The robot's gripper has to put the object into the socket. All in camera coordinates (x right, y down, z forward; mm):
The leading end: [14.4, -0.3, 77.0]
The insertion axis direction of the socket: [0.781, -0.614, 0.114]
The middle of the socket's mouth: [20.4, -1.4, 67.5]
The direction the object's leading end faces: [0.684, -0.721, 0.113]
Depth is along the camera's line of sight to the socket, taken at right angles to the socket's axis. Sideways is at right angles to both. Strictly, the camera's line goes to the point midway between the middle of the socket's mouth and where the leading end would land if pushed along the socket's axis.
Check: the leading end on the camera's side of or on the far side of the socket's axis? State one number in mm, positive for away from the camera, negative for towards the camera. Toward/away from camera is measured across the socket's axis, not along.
9.5
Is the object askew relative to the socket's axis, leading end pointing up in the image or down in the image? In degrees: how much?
Up, 8 degrees
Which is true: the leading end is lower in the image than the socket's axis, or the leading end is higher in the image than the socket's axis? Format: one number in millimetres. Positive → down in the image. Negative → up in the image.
-4.2
